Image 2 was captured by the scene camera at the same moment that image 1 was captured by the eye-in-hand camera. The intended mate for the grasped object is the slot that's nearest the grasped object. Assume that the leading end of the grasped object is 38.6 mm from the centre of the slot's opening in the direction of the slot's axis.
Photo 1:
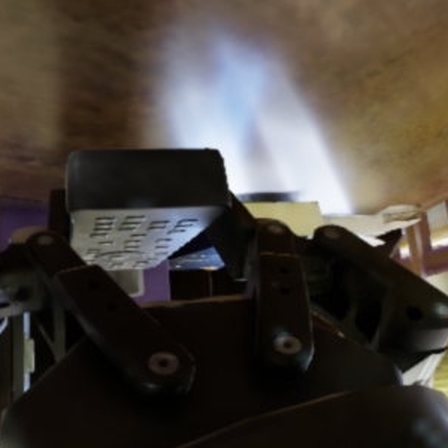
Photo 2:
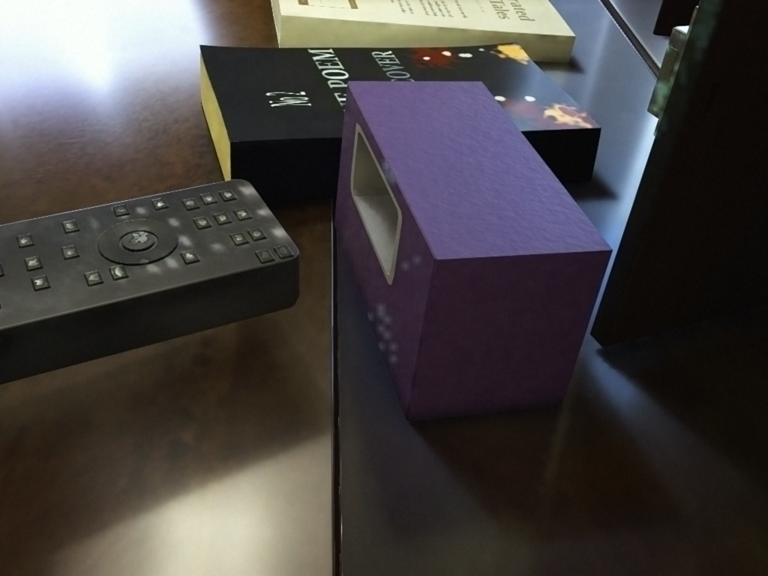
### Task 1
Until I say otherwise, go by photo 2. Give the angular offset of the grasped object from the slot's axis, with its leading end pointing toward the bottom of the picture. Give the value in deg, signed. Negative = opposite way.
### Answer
-9.7

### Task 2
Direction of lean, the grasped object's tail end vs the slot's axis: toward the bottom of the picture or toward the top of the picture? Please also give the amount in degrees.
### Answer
9.7° down

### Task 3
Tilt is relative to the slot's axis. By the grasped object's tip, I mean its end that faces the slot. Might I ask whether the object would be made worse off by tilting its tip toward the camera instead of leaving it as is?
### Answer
No
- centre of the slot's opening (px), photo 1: [97, 275]
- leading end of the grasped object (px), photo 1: [107, 253]
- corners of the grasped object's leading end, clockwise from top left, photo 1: [64, 236], [147, 235], [150, 268], [65, 271]
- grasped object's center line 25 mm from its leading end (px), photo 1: [112, 245]
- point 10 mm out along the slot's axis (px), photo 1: [102, 274]
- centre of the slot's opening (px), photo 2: [373, 200]
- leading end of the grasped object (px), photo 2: [274, 238]
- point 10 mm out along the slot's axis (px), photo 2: [347, 201]
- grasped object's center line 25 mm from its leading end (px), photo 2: [210, 253]
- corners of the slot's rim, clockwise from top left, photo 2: [358, 128], [399, 212], [389, 280], [352, 191]
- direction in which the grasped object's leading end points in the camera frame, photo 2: [0.89, -0.24, 0.40]
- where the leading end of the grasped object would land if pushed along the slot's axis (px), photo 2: [374, 233]
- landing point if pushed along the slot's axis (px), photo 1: [89, 260]

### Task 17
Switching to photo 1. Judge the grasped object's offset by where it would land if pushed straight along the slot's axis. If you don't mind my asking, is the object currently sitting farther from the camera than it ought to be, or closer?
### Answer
closer

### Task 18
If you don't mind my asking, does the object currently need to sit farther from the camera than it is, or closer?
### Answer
farther

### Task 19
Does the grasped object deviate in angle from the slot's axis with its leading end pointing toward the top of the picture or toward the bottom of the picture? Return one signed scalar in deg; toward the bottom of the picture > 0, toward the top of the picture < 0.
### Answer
+6.8
